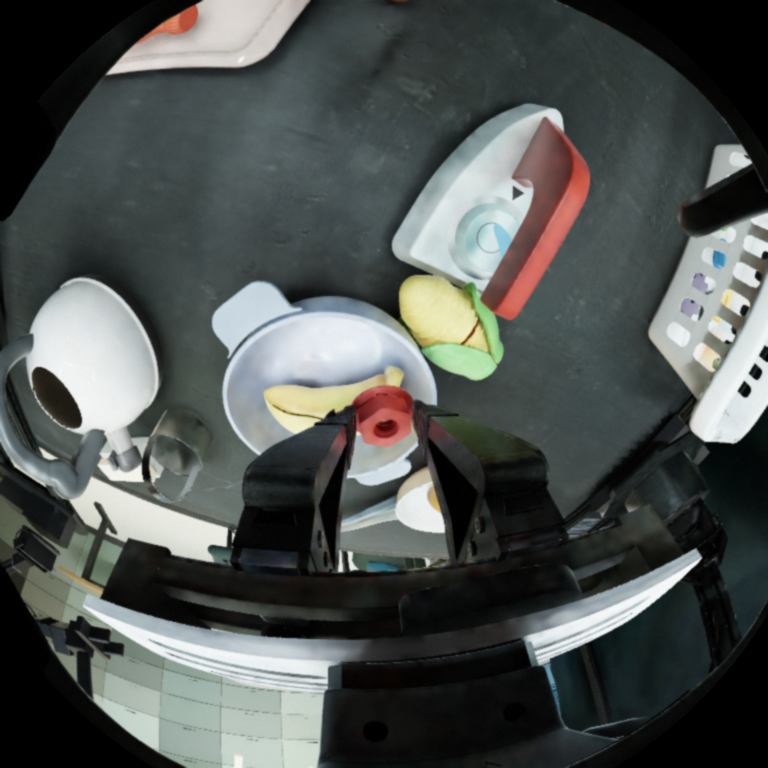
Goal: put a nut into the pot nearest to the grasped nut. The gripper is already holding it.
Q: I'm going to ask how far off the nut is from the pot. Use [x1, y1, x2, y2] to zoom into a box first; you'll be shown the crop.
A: [110, 80, 580, 550]
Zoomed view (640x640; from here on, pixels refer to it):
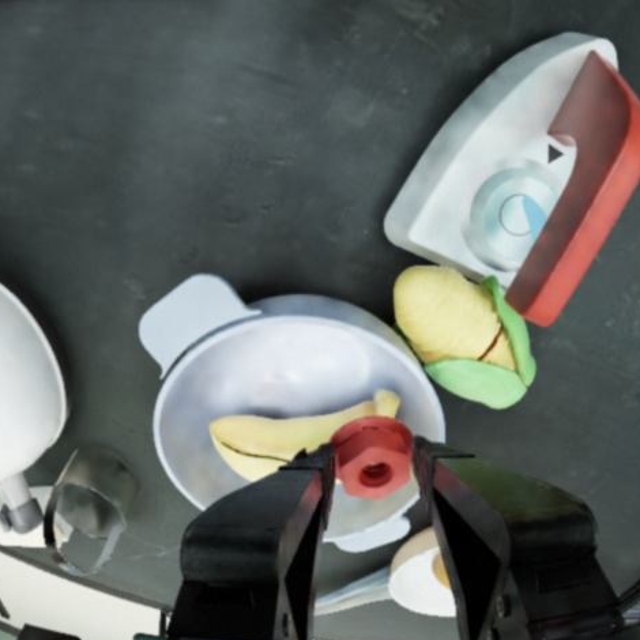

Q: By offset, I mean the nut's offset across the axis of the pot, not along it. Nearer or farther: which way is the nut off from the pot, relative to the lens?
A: Nearer

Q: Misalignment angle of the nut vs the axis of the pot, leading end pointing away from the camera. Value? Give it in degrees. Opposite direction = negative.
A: 0

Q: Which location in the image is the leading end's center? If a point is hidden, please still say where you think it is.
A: [369, 451]

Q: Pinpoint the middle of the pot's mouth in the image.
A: [297, 455]

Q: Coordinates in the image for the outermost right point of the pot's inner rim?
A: [438, 452]

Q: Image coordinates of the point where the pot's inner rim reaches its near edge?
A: [288, 323]

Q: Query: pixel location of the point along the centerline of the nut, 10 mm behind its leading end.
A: [374, 469]

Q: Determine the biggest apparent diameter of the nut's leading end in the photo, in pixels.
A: 91 px

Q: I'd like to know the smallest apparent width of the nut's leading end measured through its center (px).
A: 67 px

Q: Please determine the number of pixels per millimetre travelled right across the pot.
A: 2.5

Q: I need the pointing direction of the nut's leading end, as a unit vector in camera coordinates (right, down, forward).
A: [-0.18, -0.59, 0.79]

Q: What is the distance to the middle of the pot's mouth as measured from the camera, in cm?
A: 16.8 cm

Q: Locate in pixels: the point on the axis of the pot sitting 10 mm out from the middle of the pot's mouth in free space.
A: [296, 473]

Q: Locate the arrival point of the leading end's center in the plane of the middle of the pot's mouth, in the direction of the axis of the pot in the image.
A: [368, 439]
